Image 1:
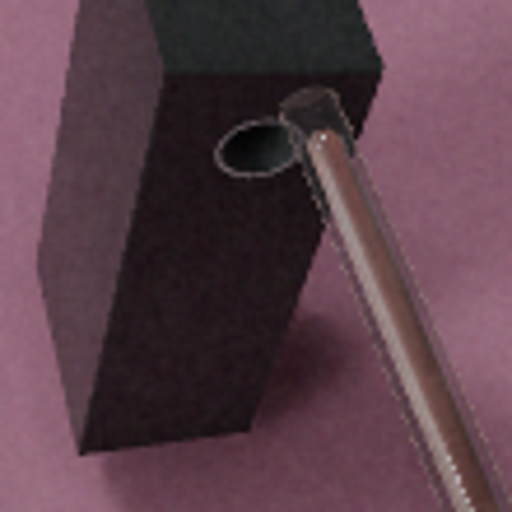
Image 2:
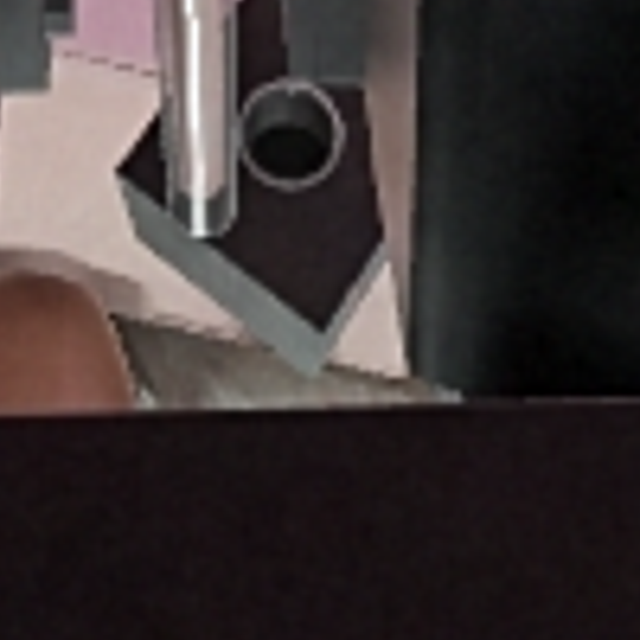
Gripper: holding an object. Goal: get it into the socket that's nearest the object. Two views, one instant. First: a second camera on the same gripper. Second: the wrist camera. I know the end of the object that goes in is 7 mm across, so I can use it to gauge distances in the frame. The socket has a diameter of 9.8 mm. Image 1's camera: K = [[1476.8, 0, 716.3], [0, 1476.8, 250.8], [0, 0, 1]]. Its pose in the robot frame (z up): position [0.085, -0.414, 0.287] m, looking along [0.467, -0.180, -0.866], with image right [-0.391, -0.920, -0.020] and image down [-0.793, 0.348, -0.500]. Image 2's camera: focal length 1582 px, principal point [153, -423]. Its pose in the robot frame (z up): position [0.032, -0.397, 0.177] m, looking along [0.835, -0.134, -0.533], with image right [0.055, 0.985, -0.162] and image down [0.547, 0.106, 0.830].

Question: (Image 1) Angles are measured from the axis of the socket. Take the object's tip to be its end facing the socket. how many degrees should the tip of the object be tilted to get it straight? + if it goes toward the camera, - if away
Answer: -17°
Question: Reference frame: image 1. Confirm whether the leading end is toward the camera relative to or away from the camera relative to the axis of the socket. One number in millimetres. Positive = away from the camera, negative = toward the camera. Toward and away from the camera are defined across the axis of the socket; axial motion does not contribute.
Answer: -10.0
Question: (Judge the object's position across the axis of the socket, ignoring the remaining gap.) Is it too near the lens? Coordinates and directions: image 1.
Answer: Yes
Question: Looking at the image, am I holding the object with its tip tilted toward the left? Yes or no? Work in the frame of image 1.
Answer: Yes
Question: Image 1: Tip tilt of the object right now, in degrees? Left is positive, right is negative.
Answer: +4°
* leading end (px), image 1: [305, 97]
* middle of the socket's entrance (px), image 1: [260, 148]
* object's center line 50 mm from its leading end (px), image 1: [466, 480]
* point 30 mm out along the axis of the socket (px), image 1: [324, 345]
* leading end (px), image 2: [203, 210]
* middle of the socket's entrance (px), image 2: [289, 133]
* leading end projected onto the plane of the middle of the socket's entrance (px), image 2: [203, 215]
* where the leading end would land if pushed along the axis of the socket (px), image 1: [300, 83]
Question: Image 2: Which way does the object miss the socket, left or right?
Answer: left
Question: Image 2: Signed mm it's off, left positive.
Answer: 9.2 mm
